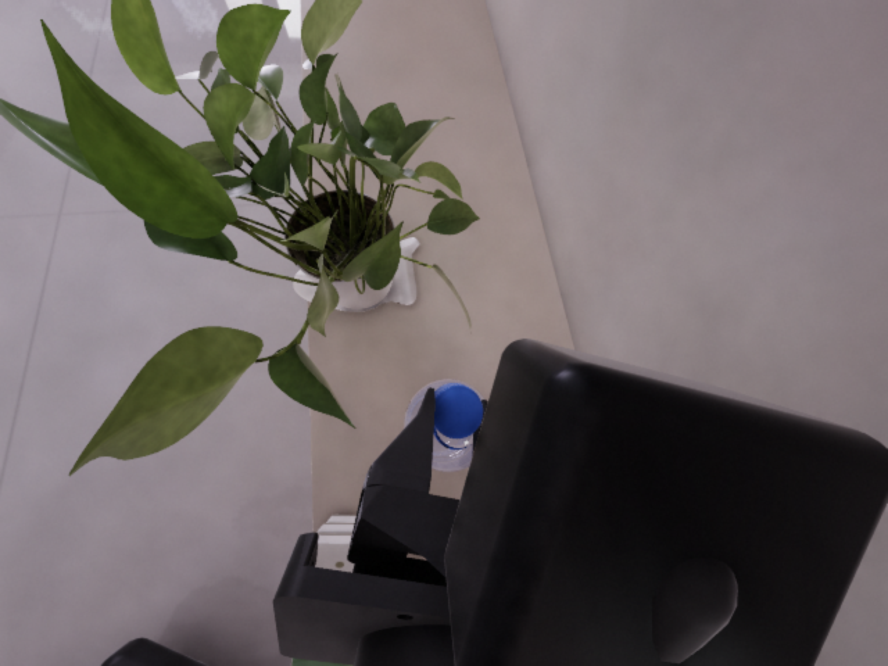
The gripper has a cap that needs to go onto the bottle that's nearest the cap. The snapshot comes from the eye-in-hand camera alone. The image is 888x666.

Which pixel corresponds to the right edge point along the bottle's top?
(480, 424)
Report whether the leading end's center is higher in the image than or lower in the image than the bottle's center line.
higher
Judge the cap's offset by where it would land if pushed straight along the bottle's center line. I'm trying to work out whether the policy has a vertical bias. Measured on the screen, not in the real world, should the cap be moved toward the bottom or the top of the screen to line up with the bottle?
Bottom
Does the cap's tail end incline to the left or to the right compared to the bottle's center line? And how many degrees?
right, 3 degrees
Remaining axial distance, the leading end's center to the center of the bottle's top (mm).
Hard to tell when looking along the axis: about 0 to 10 mm. A side view would help.
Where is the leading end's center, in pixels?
(453, 408)
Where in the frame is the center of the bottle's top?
(458, 424)
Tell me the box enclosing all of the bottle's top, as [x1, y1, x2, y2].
[437, 402, 479, 447]
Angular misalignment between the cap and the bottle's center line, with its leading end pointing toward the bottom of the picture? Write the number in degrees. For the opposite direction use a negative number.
-9
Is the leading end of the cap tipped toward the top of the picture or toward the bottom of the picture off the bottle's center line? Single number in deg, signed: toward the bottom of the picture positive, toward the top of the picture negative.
-9
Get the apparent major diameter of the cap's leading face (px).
53 px
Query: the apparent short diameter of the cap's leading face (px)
50 px
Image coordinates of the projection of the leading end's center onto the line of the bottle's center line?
(460, 425)
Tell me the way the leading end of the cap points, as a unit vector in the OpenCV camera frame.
[-0.16, 0.11, 0.98]
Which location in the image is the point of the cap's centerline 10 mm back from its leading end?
(457, 411)
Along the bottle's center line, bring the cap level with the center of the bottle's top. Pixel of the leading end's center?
(452, 409)
